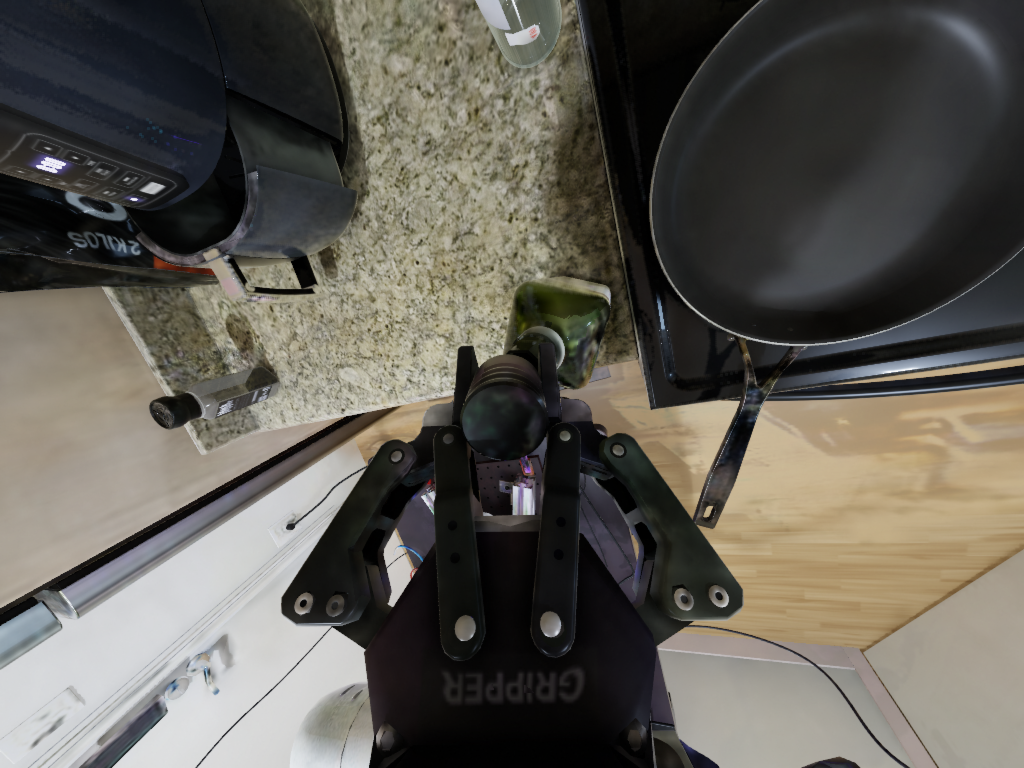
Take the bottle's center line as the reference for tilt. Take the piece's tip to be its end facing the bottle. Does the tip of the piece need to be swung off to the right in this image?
Yes.

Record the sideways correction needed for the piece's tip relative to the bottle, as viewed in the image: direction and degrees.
Right, 15°
